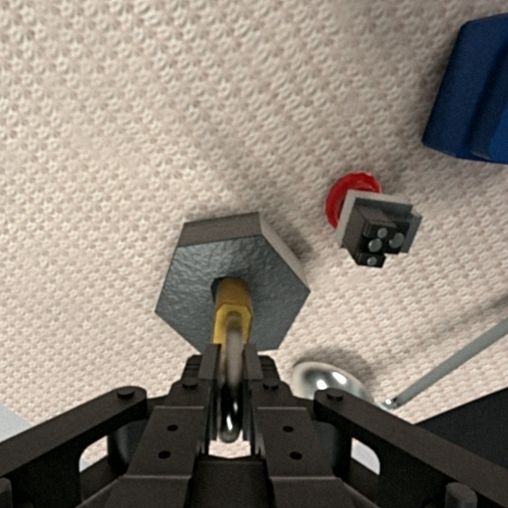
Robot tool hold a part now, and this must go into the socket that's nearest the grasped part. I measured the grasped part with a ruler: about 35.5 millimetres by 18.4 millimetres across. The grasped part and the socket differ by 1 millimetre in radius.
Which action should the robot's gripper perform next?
Swing the part's rear end 8° away from the camera, pivoting on its leading end. Twist it 17° counterclockwise, as seen from its rear end. Move the part 3.1 mm away from the camera. Then guide it straight in.
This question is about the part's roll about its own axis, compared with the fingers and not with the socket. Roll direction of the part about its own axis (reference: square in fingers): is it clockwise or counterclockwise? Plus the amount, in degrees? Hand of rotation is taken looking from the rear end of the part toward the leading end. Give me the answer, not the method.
7° clockwise
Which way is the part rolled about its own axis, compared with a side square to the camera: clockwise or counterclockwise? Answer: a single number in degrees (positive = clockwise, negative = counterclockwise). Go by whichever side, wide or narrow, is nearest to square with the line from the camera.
+7
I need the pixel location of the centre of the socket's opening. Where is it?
(231, 302)
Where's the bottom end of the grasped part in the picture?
(231, 306)
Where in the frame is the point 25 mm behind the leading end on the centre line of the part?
(231, 329)
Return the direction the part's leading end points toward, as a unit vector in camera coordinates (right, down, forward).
[-0.01, -0.35, 0.94]
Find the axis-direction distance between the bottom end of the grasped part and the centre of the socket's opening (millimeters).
8.1
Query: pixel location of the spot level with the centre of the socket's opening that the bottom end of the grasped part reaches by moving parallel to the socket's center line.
(231, 298)
